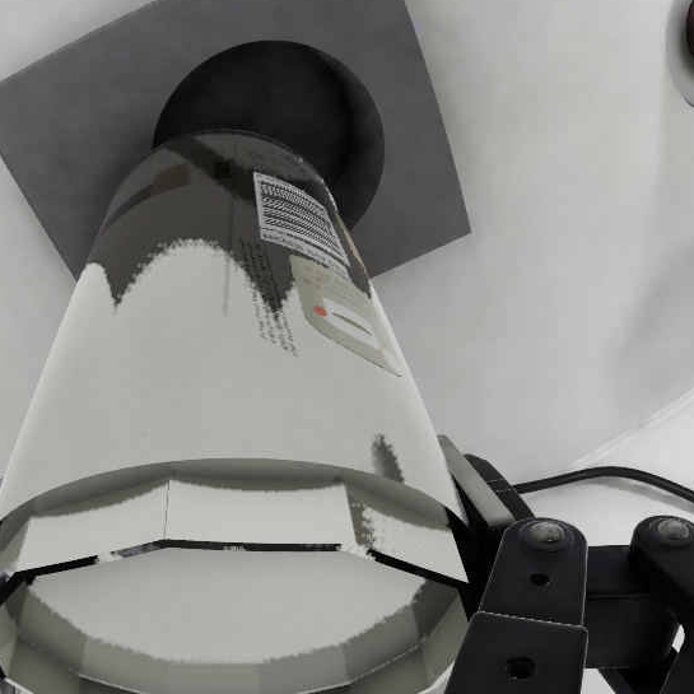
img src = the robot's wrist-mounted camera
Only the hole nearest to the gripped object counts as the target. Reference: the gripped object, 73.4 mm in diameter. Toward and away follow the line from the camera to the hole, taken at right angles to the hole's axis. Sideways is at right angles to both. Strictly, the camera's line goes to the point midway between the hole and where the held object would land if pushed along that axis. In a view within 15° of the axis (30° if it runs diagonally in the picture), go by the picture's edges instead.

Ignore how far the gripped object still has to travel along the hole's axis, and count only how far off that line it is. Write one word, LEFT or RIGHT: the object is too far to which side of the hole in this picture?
LEFT

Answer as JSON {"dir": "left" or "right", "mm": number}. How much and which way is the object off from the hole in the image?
{"dir": "left", "mm": 25}

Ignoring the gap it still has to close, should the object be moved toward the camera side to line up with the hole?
Yes

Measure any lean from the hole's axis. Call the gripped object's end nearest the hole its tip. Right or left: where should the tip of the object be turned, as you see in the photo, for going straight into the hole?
left

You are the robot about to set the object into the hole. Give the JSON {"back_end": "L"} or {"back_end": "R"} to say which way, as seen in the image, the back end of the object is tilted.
{"back_end": "L"}
